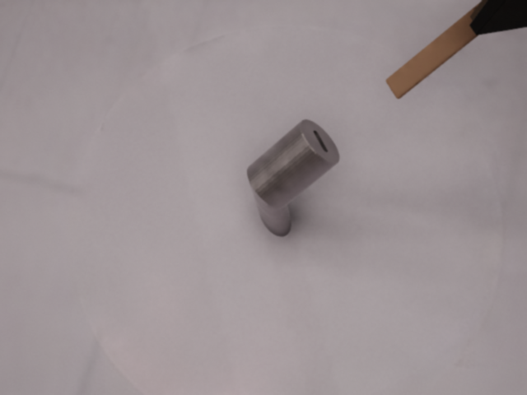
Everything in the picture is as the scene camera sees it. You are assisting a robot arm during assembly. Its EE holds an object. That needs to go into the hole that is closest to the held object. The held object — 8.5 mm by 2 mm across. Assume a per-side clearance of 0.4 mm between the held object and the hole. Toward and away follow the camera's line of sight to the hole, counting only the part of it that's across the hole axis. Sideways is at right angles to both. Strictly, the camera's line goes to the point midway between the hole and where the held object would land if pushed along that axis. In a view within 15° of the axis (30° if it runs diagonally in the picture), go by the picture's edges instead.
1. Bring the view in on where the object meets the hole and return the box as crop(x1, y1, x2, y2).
crop(270, 0, 460, 190)
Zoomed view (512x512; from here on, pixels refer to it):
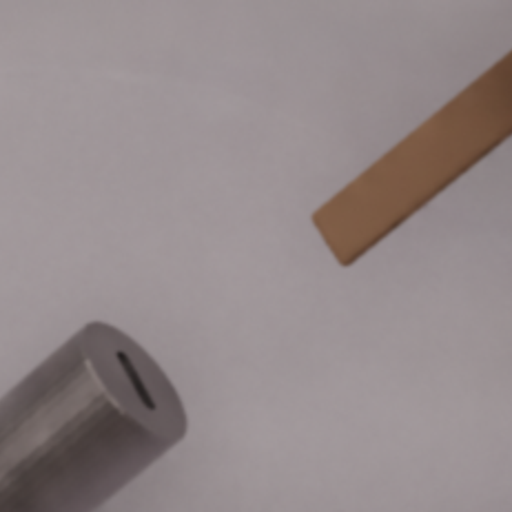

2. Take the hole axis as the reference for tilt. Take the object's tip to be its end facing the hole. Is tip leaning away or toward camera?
toward

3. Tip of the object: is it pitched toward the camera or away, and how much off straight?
Toward, 3°

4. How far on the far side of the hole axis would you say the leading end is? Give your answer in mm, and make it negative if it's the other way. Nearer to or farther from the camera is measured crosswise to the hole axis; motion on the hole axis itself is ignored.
4.4

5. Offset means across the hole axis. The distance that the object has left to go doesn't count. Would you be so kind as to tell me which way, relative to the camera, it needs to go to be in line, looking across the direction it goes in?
Toward the camera
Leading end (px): (326, 243)
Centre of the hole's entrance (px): (135, 380)
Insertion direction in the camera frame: [-0.69, 0.58, 0.44]
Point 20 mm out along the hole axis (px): (250, 283)
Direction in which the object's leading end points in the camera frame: [-0.71, 0.58, 0.40]
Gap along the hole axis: 29.5 mm
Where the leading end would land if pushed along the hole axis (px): (156, 385)
